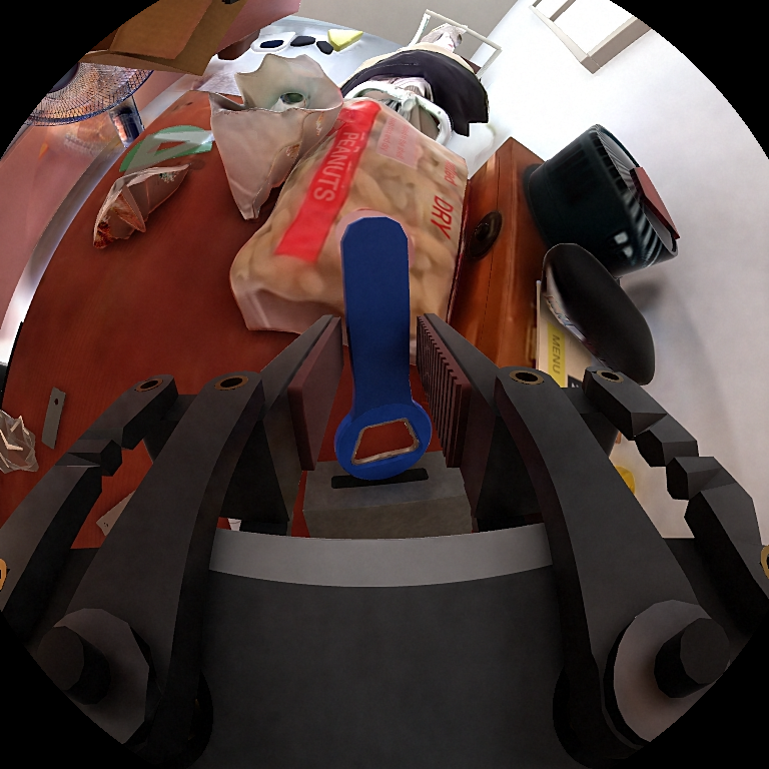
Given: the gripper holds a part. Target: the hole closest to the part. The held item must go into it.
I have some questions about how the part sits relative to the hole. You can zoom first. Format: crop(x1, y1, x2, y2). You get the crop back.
crop(180, 140, 580, 540)
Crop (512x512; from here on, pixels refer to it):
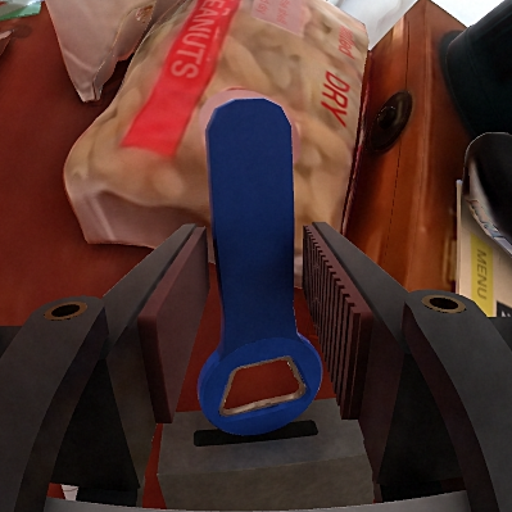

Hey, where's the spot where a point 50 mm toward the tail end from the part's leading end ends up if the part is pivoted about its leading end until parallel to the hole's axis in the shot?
[260, 321]

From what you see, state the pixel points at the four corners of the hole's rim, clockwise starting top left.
[193, 430], [314, 419], [319, 434], [193, 446]

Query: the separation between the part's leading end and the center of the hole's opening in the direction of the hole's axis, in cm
0.08 cm

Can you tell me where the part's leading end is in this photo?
[263, 428]

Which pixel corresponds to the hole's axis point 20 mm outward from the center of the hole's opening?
[254, 395]

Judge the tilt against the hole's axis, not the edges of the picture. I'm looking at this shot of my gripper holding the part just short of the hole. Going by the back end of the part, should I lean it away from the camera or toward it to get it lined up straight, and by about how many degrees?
Away from the camera, 6°

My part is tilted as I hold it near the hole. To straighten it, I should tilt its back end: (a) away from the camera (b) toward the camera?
a

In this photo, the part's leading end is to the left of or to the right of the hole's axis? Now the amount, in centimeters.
right, 0.35 cm

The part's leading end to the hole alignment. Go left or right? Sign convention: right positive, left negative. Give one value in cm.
-0.35

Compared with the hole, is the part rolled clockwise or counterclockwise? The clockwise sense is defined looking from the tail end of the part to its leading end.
counterclockwise

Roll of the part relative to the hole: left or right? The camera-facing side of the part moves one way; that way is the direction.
right

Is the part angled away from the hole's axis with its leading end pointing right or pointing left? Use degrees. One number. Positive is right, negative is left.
1

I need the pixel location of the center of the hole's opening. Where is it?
[255, 433]

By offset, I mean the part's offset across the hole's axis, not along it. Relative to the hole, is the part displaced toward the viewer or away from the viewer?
Away from the viewer

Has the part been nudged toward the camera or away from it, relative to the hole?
Away from it

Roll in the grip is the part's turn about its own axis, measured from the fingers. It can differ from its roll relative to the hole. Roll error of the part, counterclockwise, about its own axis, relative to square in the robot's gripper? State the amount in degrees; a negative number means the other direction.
17

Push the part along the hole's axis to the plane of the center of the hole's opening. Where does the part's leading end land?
[264, 430]

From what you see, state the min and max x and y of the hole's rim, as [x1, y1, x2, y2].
[193, 419, 319, 446]
